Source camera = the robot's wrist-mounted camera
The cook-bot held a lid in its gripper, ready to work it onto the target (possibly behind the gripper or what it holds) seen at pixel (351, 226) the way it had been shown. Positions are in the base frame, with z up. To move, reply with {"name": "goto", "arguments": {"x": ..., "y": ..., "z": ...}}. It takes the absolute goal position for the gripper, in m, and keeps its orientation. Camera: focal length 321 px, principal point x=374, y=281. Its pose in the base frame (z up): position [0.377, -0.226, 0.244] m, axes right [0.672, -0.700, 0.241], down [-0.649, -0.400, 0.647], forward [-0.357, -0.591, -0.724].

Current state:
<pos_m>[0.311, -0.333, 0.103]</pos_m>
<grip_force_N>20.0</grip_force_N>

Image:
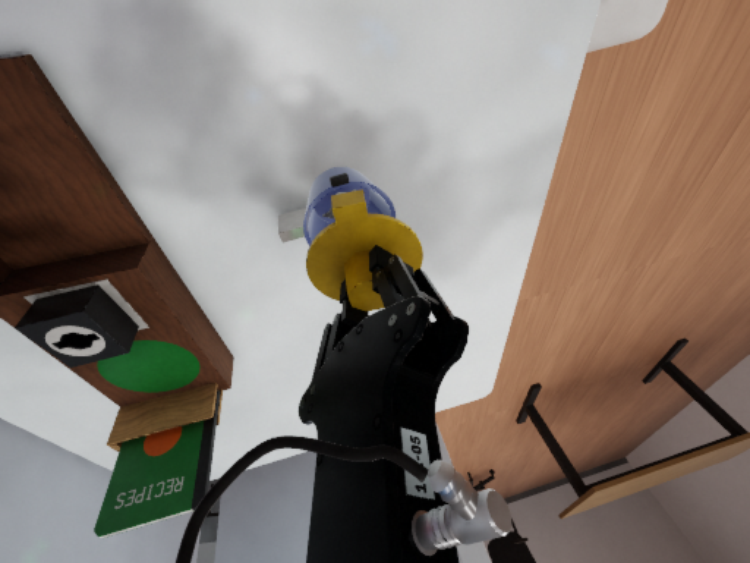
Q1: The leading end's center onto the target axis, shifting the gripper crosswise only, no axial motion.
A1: {"name": "goto", "arguments": {"x": 0.306, "y": -0.338, "z": 0.103}}

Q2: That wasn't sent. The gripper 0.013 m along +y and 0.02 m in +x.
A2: {"name": "goto", "arguments": {"x": 0.331, "y": -0.320, "z": 0.103}}

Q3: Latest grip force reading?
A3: 20.0 N
